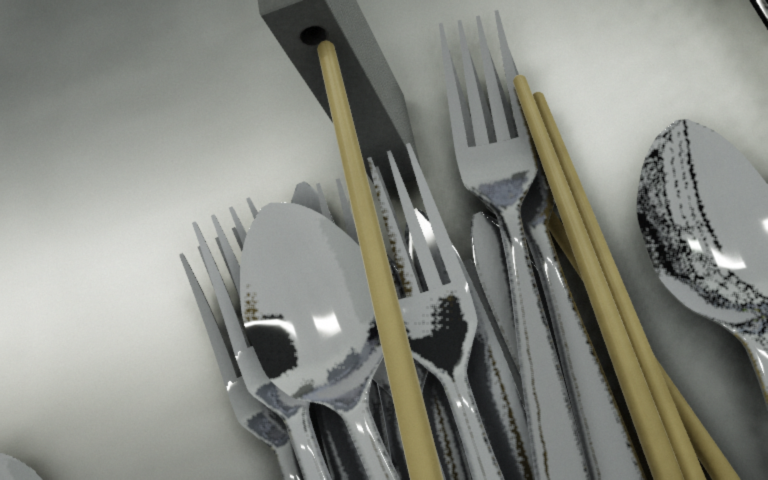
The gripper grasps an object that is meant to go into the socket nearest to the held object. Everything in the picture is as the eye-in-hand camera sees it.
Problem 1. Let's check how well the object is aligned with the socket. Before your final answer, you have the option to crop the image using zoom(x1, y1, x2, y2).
zoom(250, 10, 410, 170)
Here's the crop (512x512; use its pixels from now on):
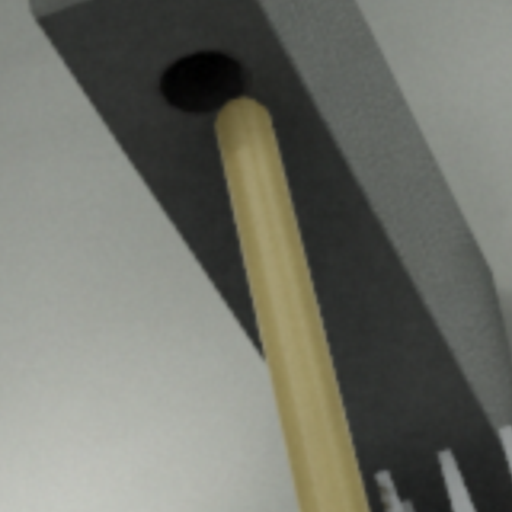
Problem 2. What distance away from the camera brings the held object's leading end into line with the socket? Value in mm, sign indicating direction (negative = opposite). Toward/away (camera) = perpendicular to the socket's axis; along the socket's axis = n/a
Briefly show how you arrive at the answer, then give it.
Leading end at x=239, y=108, socket at x=203, y=82
Gap along the axis ≈ 1.5 mm
Pushed straight in, it lands at x=236, y=92
Its miss has a component of 15.0 px away from the camera
Scale that way ≈ 9.59 px/mm
Offset = 15.0 / 9.59 = 1.6 mm
Answer: -1.6
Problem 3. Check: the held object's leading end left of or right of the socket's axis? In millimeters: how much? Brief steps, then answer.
Leading end at x=239, y=108, socket at x=203, y=82
Gap along the axis ≈ 1.5 mm
Pushed straight in, it lands at x=236, y=92
Its miss has a component of 30.8 px right
Scale that way ≈ 13.94 px/mm
Offset = 30.8 / 13.94 = 2.2 mm
Answer: 2.2 mm right
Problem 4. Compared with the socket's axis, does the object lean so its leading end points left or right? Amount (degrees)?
2° left
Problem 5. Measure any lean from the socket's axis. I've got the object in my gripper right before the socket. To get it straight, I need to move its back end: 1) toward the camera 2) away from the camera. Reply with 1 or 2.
1
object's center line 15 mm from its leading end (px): x=281, y=288
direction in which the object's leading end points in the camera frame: [-0.22, -0.92, 0.33]
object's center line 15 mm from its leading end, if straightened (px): x=270, y=273
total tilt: 8°
